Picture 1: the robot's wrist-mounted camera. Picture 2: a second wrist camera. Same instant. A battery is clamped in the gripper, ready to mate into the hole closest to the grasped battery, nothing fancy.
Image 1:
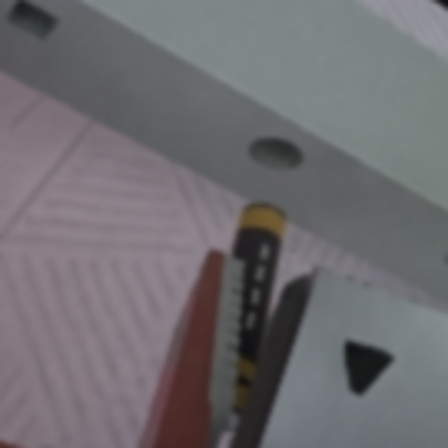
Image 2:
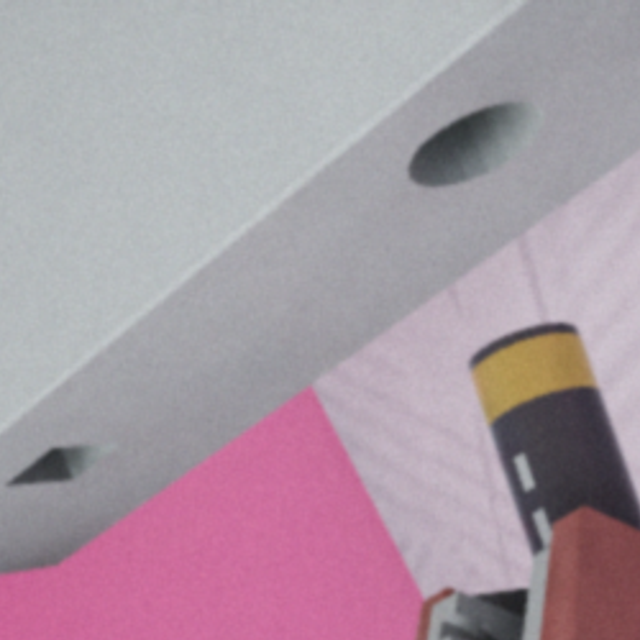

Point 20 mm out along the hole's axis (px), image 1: (259, 228)
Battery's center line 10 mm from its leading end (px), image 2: (559, 450)
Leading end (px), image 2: (522, 346)
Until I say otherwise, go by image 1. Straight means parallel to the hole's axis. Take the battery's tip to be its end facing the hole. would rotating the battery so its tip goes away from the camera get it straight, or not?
no
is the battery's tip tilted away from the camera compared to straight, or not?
yes
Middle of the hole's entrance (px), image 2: (476, 145)
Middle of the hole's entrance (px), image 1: (275, 154)
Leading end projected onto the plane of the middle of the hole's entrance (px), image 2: (431, 151)
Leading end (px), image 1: (263, 216)
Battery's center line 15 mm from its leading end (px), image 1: (250, 276)
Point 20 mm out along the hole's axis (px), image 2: (567, 338)
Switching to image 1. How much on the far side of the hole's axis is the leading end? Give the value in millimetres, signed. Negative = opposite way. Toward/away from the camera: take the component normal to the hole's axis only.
-5.0
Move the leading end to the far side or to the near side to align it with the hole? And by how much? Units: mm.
5.0 mm to the far side
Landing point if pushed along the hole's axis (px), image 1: (280, 143)
